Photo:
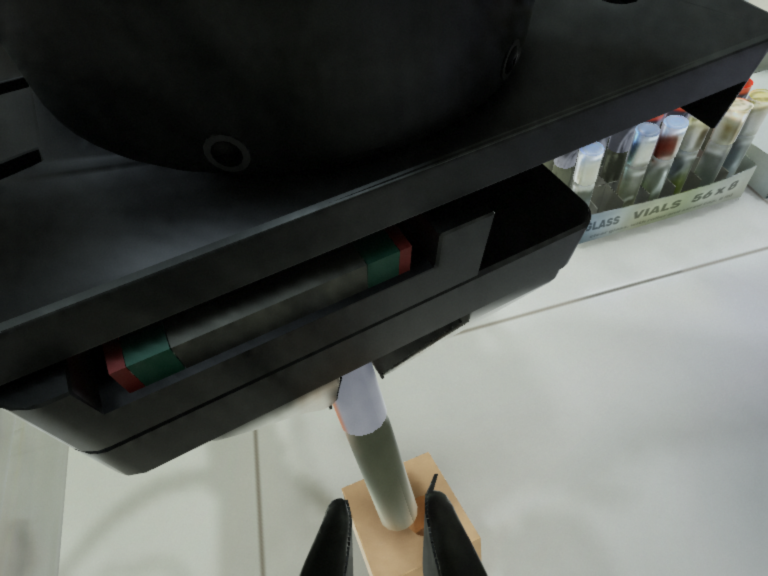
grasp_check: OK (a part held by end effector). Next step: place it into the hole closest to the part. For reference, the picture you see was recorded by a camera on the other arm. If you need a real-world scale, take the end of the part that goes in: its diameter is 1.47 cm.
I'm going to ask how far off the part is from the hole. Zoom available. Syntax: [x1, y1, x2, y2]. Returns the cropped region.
[270, 336, 510, 576]
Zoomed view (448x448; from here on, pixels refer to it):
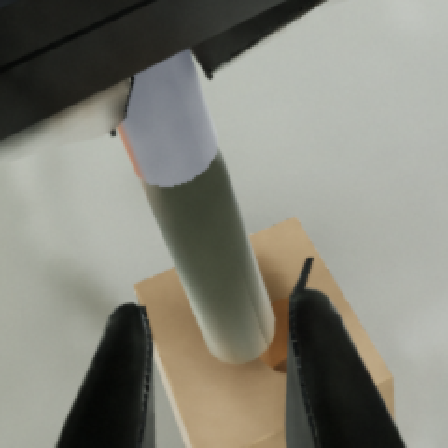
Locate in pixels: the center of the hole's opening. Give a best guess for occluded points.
(294, 334)
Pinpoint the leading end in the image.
(240, 330)
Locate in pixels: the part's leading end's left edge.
(204, 338)
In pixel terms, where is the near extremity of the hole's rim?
(302, 374)
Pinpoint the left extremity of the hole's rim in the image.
(252, 341)
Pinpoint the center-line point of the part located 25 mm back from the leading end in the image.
(212, 255)
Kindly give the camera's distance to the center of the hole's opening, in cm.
20.8 cm
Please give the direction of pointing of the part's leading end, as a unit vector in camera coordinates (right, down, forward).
[0.22, 0.81, 0.54]
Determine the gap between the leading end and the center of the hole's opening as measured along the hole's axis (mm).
13.7
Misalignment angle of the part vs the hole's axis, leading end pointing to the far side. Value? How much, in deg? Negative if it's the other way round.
2
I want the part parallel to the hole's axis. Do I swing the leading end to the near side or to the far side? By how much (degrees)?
2 degrees to the near side
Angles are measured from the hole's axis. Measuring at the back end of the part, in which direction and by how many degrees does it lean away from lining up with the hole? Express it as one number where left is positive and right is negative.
+5°
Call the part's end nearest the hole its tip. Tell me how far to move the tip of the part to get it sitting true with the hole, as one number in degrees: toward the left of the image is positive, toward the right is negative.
5°
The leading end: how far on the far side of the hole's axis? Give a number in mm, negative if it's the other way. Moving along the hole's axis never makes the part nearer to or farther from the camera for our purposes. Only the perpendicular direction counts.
-6.3
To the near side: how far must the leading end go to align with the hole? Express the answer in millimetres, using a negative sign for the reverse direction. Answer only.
-6.3
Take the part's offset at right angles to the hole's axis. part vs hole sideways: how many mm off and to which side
10.9 mm, left
